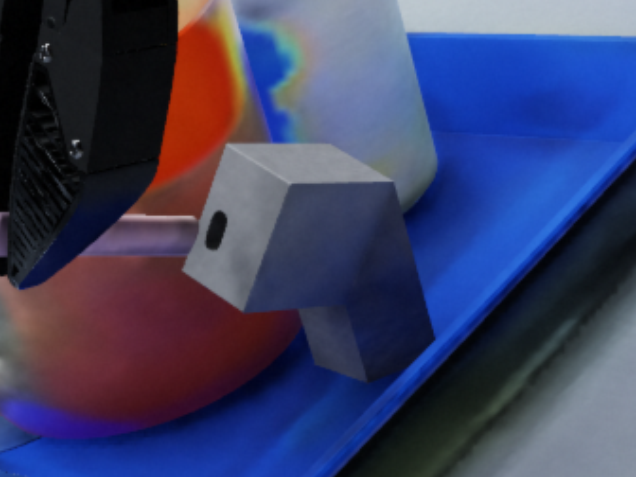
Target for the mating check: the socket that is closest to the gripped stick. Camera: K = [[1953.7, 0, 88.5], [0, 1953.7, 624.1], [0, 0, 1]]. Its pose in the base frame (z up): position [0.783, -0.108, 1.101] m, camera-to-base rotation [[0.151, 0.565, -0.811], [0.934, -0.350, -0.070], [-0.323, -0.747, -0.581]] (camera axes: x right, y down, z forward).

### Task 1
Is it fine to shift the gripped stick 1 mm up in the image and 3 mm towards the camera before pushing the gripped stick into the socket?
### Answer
Not yet. That move goes the wrong way. Swing the gripped stick's rear end 2.9° away from the camera, pivoting on its leading end. Shift the gripped stick 1 mm up in the image and 3 mm away from the camera. Then slide it straight in.

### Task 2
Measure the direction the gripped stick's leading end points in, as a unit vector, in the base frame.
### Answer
[-0.57, 0.62, -0.54]

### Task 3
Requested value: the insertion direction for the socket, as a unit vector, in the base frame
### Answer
[-0.55, 0.67, -0.50]

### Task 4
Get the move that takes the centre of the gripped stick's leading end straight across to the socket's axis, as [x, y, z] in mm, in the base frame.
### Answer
[-2.7, -1.6, 0.8]

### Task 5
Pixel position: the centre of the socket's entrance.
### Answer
(216, 231)

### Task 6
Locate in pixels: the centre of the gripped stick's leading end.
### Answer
(191, 236)

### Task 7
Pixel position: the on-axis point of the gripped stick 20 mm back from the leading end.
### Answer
(148, 235)

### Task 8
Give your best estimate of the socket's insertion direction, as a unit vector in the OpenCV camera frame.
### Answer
[0.71, -0.17, 0.69]

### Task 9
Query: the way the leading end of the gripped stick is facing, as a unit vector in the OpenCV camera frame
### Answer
[0.67, -0.14, 0.73]

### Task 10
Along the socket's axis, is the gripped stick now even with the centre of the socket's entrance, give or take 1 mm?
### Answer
No

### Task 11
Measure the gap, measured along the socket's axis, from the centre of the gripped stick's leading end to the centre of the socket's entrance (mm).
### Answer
15

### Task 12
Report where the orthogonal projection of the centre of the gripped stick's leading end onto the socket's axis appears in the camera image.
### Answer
(184, 232)

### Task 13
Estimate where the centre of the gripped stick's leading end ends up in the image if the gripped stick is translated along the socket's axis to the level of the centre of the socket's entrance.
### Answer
(223, 234)

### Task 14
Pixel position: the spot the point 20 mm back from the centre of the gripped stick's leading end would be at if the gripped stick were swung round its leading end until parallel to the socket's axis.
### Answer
(146, 238)

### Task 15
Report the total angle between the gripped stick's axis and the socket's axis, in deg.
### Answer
3.5
